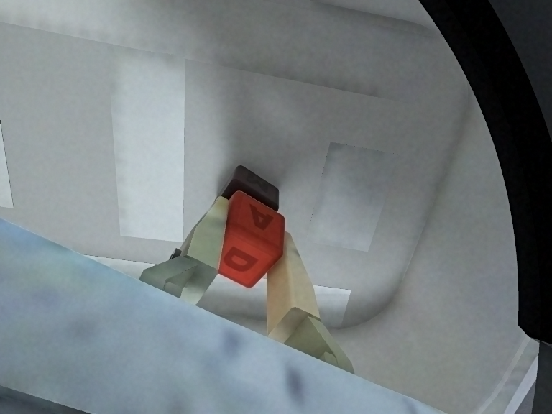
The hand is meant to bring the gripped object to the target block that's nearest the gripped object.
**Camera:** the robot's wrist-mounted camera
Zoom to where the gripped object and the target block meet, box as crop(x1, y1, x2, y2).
crop(150, 140, 300, 290)
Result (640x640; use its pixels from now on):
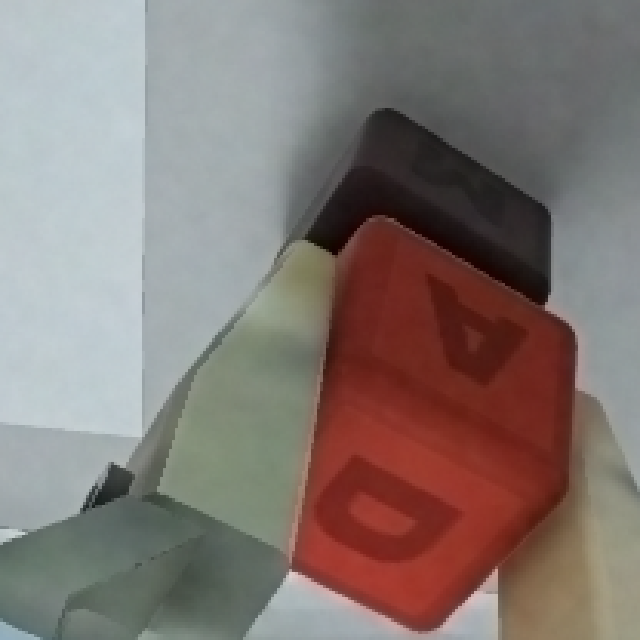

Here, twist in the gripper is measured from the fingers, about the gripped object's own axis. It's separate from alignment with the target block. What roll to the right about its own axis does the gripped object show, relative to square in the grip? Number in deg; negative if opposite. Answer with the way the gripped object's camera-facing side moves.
+1

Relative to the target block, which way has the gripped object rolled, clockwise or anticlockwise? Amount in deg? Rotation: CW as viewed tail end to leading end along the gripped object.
1° clockwise

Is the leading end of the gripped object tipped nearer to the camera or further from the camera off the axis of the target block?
Nearer

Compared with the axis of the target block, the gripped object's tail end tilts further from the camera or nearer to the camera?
Further

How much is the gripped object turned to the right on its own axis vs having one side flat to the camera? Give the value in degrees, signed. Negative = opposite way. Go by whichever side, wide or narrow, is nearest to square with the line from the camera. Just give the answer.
+23
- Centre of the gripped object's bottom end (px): (417, 343)
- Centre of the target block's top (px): (393, 321)
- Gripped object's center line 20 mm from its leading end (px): (398, 438)
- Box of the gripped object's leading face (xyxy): [258, 203, 581, 467]
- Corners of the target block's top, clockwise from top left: (356, 172), (550, 295), (428, 457), (240, 347)
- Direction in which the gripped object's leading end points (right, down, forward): [0.05, -0.58, 0.82]
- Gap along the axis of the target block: 6.3 mm
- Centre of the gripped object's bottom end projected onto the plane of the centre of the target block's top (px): (421, 324)
